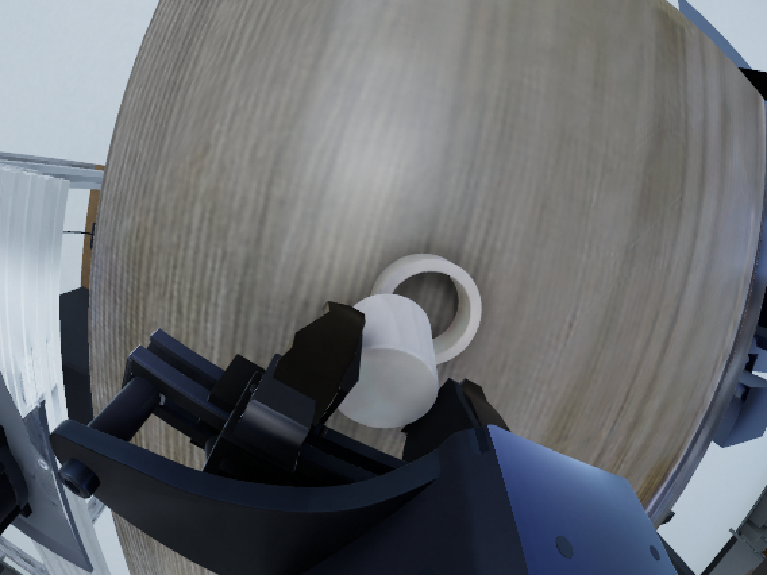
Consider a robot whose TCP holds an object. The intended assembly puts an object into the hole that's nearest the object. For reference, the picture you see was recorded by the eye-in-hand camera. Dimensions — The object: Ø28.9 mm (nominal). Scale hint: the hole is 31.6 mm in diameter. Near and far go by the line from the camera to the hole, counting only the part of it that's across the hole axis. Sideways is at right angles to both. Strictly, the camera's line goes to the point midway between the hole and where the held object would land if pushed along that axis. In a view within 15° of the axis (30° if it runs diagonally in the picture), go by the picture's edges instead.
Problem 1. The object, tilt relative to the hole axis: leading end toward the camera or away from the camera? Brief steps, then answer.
Leading end at [387, 332]
30 mm back along its center line: [382, 391]
If it were straight, that would be at [401, 372]
The difference has a component of 9.8 px away from the camera
At about 3.41 px/mm, that's 9.8 / 3.41 = 2.9 mm
Its tail end leans asin(2.9 / 30) = 6° that way, so its leading end points toward the camera
Final answer: Toward
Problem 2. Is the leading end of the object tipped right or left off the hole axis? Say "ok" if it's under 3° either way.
Right
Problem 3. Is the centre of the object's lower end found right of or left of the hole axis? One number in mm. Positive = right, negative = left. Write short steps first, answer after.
Leading end at [387, 332], hole at [429, 315]
Gap along the axis ≈ 9.0 mm
Pushed straight in, it lands at [383, 324]
Its miss has a component of 43.6 px left
Scale that way ≈ 2.81 px/mm
Offset = 43.6 / 2.81 = 15.5 mm
Final answer: -15.5
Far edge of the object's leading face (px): [407, 363]
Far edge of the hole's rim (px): [448, 350]
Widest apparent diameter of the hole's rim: 89 px
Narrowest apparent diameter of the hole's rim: 81 px
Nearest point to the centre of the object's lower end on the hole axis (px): [435, 323]
